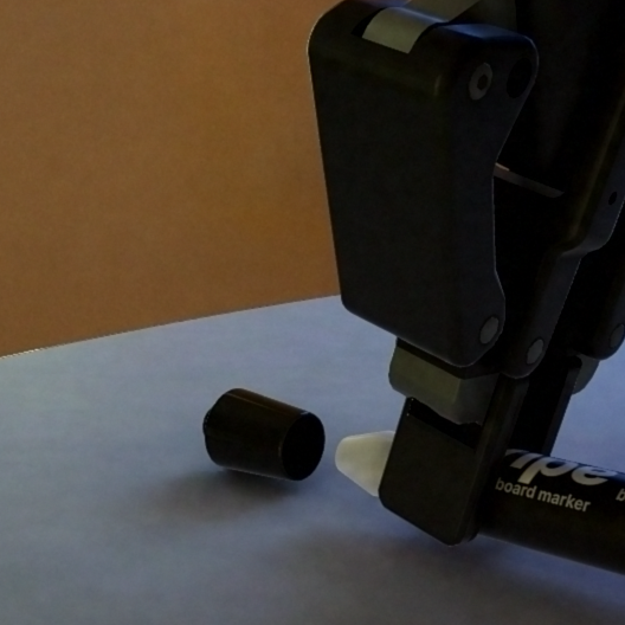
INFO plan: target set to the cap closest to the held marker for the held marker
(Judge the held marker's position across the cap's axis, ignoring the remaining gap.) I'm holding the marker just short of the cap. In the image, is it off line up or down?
up
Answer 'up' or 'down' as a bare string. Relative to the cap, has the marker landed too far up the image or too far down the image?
up
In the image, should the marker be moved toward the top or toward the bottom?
Bottom
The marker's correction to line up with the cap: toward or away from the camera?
Away
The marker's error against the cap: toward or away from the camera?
Toward
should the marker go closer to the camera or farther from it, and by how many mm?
farther from the camera, 4.4 mm
